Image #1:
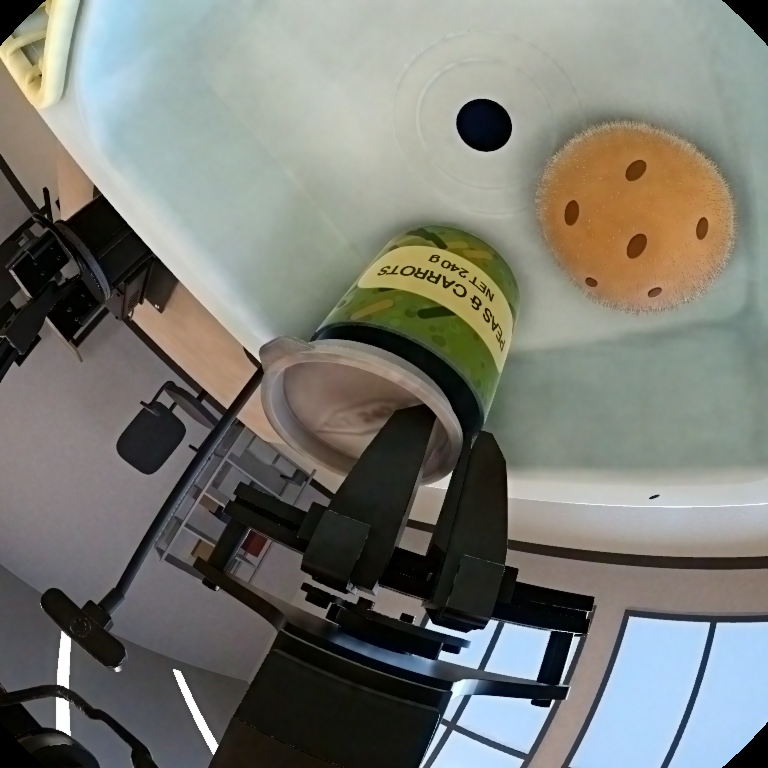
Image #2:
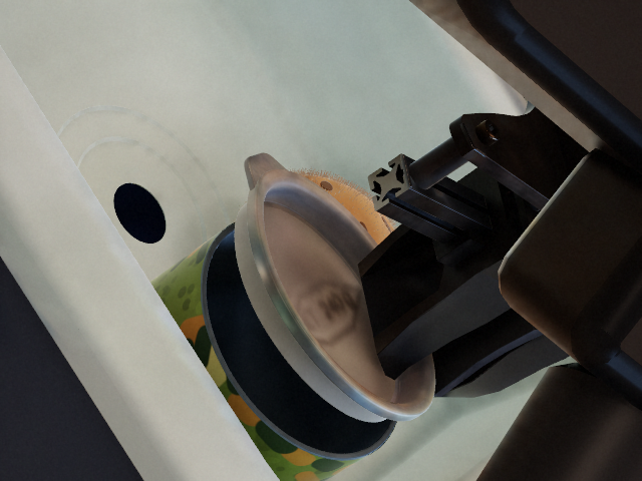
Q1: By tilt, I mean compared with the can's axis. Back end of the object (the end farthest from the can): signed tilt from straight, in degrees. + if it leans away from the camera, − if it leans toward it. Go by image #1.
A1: -11°

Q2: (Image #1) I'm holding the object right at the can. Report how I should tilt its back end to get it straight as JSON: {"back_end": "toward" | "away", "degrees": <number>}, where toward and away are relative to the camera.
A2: {"back_end": "away", "degrees": 11}

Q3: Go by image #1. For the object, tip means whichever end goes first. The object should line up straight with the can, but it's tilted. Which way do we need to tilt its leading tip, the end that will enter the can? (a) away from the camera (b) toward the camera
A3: b

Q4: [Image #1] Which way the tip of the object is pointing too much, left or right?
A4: It points too much to the left.

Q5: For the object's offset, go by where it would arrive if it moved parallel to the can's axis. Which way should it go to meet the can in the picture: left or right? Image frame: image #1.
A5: Right

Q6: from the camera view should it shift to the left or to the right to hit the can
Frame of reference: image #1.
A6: to the right

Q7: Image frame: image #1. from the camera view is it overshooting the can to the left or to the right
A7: to the left
